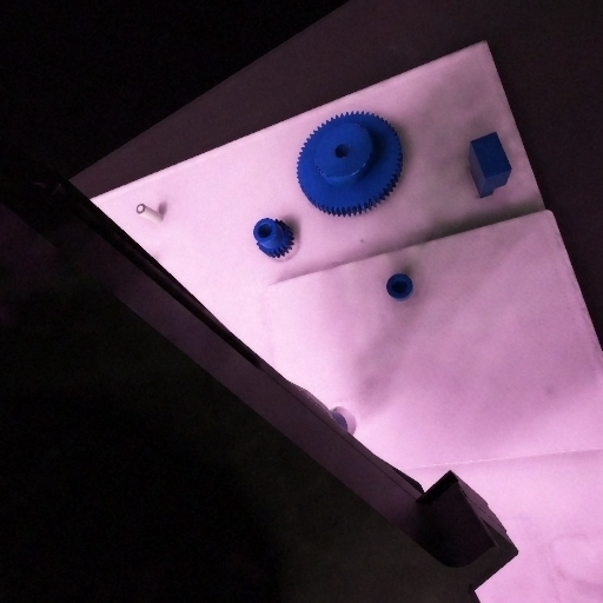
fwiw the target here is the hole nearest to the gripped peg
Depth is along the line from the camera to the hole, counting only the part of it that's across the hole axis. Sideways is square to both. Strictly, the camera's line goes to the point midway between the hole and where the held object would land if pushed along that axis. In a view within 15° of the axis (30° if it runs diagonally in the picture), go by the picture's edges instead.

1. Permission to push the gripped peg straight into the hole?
Not yet. Tilt the gripped peg's rear end 12° toward the bottom of the picture and 4° nearer to the camera, pivoting on its leading end. Move the gripped peg 3.2 mm further from the camera. Then guide it straight in.
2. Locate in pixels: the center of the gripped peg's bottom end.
(331, 428)
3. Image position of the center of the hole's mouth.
(339, 423)
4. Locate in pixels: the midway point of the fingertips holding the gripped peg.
(298, 415)
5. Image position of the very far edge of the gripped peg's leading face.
(317, 437)
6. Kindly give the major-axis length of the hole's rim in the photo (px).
35 px
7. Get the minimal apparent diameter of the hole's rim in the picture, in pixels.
32 px
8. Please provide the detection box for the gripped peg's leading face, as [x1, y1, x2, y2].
[315, 410, 348, 447]
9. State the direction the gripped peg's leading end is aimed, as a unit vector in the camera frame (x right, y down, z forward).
[0.47, 0.29, 0.83]
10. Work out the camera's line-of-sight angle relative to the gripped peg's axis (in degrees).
24°
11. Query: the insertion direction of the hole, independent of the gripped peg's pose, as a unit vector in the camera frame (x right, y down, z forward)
[0.33, 0.17, 0.93]
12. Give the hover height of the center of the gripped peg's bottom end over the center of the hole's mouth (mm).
27.4 mm
